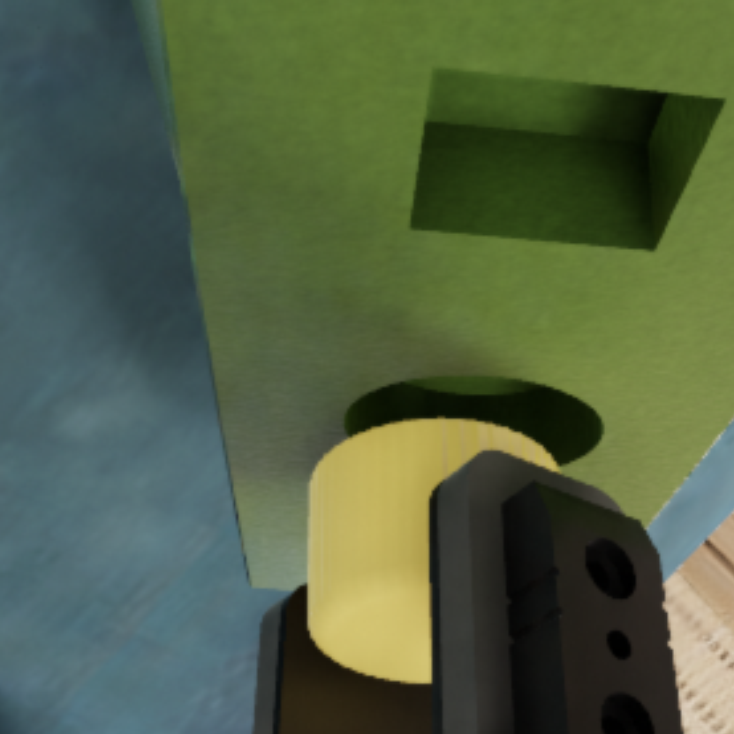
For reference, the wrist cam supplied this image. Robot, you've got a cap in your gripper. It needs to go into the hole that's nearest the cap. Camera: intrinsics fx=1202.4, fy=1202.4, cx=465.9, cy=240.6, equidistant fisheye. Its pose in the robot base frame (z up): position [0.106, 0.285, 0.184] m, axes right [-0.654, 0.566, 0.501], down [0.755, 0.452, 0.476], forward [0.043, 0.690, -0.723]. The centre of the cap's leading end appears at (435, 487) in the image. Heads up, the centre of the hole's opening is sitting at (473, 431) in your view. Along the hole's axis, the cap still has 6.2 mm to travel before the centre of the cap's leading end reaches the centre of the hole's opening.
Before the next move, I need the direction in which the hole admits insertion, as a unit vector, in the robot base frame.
[-0.64, 0.00, -0.77]

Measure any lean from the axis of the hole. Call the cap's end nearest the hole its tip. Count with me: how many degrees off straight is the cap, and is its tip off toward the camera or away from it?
12 degrees, away from the camera.

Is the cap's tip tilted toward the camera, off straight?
No.

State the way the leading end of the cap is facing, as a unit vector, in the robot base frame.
[-0.49, 0.12, -0.86]

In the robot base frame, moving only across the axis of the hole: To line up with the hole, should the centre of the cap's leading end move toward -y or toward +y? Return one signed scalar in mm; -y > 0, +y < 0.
0.1

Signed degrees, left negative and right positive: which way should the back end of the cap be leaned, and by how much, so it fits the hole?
-4°

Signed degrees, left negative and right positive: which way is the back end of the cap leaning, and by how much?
+4°

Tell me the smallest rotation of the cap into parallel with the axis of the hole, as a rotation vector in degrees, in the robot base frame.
[-5, 10, 4]

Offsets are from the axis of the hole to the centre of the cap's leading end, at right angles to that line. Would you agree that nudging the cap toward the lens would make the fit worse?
No
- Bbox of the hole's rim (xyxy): [343, 375, 603, 476]
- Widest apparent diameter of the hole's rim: 260 px
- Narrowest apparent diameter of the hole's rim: 102 px
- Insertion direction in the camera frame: [0.03, -0.85, 0.53]
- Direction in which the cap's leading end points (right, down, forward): [-0.05, -0.73, 0.69]
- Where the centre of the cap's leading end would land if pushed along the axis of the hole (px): (437, 439)
